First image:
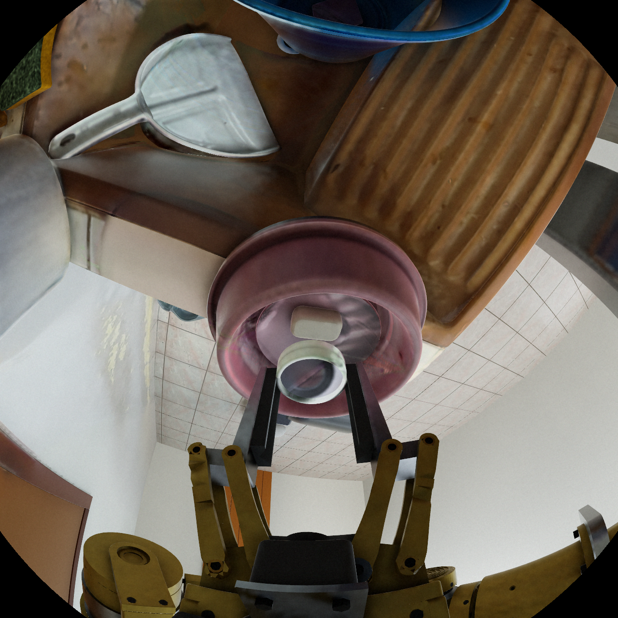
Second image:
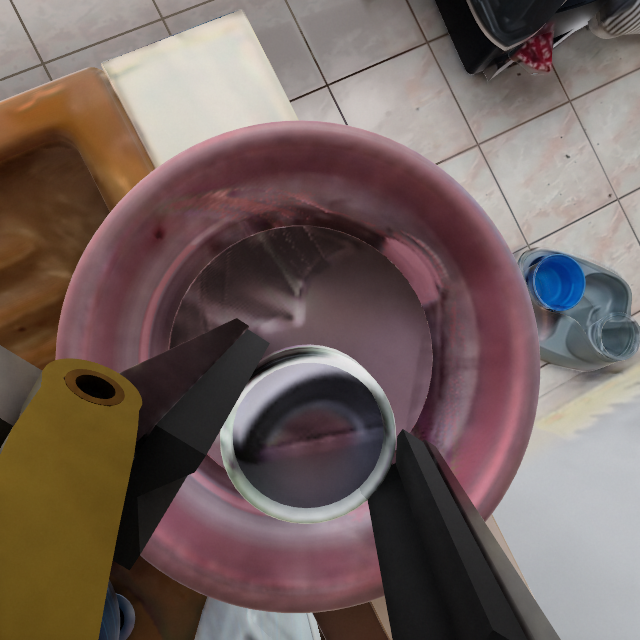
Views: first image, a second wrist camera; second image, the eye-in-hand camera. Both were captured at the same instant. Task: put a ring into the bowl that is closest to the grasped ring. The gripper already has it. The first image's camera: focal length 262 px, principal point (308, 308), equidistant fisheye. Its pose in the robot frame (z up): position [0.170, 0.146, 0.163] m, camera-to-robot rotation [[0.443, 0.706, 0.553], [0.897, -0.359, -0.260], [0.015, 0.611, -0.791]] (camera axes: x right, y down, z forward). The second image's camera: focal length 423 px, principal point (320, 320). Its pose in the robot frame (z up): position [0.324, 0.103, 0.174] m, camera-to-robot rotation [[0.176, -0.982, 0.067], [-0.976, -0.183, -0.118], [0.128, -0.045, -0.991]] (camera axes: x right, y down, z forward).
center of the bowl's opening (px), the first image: (321, 371)
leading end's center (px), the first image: (311, 365)
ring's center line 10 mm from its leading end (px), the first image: (311, 375)
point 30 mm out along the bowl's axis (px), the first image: (323, 403)
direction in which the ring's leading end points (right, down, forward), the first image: [0.00, -0.51, 0.86]
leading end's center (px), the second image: (307, 421)
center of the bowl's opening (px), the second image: (318, 356)
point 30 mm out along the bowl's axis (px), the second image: (332, 360)
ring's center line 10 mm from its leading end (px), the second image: (308, 432)
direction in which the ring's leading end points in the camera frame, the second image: [-0.07, -0.07, 1.00]
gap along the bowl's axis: 9.8 mm
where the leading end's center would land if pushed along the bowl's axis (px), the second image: (304, 415)
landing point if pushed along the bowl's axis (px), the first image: (311, 355)
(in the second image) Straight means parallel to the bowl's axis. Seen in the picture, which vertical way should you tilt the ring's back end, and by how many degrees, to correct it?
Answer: Up, 6.4°
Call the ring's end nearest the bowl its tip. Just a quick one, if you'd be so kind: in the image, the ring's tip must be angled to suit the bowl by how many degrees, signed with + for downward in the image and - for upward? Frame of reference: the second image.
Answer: +6.4°
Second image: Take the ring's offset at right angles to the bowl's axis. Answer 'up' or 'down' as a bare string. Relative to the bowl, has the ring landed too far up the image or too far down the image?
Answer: down
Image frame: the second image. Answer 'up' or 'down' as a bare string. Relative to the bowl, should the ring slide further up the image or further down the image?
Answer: up
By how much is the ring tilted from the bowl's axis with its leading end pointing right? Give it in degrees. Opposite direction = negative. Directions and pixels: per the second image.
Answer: 3.5
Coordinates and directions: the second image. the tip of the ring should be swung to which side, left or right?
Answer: left
